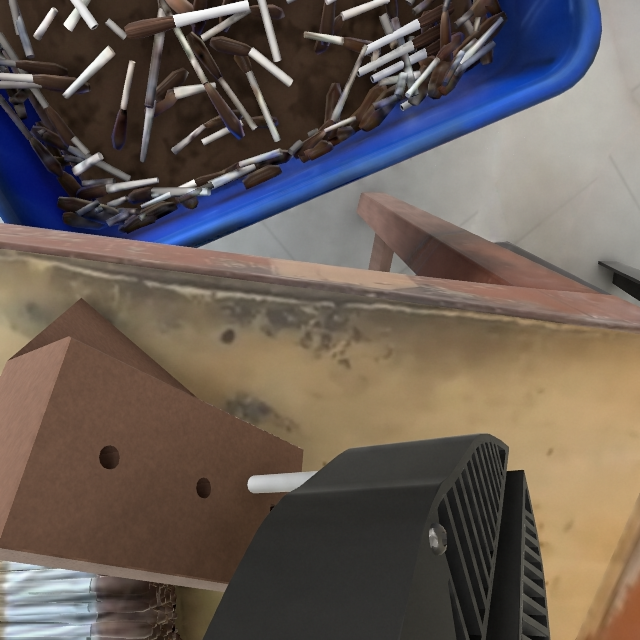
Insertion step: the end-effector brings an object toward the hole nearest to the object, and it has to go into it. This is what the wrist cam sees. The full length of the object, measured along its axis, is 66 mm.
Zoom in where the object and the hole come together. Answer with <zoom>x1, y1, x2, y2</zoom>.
<zoom>160, 400, 360, 600</zoom>
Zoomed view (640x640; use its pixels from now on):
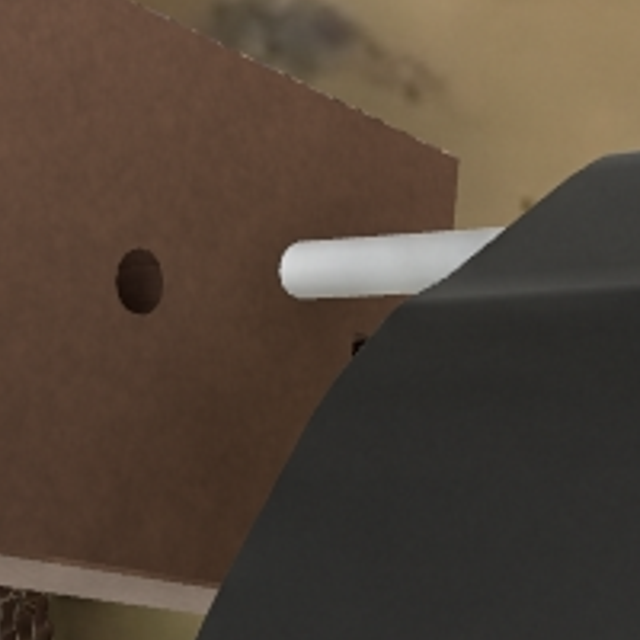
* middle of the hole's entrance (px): x=140, y=281
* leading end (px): x=297, y=270
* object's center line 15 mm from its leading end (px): x=431, y=261
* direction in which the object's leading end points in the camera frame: [-0.80, 0.22, 0.56]
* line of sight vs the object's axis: 46.4 degrees
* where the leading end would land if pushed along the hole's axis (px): x=117, y=290
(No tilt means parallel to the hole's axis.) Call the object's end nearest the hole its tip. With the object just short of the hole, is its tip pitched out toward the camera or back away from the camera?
Back away from the camera
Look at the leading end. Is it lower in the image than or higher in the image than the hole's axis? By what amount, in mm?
lower, 1 mm
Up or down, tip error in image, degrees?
Up 1.9°
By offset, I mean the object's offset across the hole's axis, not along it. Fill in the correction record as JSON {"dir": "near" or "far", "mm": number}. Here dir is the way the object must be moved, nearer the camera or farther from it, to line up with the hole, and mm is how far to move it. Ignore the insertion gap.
{"dir": "far", "mm": 3}
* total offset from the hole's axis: 3 mm
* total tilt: 2.9 degrees
